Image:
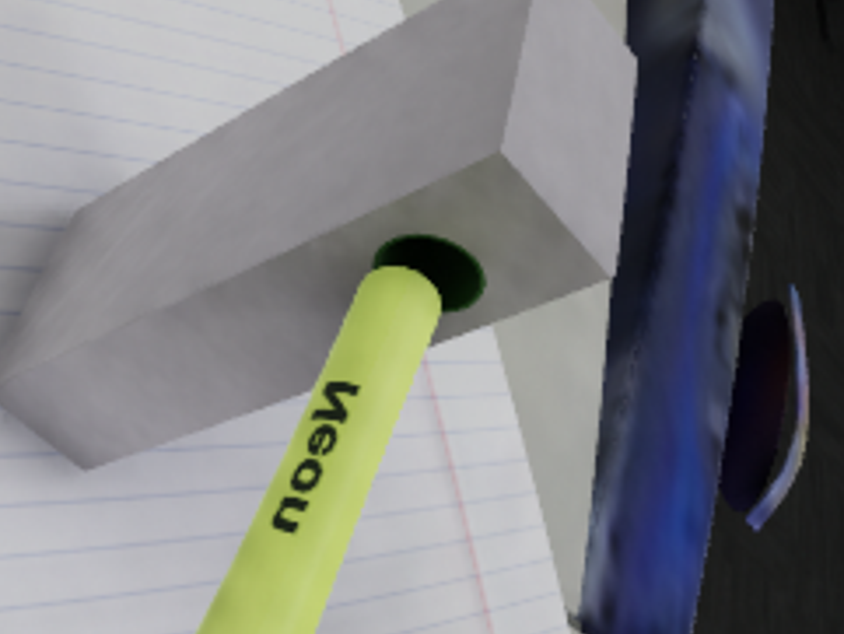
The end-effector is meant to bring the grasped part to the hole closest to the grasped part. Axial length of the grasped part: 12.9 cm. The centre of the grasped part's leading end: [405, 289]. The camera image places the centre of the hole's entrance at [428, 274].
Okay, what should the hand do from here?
Swing the grasped part's tail end 6° right, pivoting on its leading end. Move the grasped part 2.5 mm right and 1.5 mm closer to the camera. Then guide it straight in.
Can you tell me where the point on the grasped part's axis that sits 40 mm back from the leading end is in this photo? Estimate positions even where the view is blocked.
[295, 537]
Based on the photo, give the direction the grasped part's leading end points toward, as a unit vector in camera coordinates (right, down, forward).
[0.37, -0.66, 0.65]
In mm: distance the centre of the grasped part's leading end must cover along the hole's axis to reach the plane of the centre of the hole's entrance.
2.1 mm
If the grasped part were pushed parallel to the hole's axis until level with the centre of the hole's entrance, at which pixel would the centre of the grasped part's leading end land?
[408, 277]
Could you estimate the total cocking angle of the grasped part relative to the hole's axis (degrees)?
6°
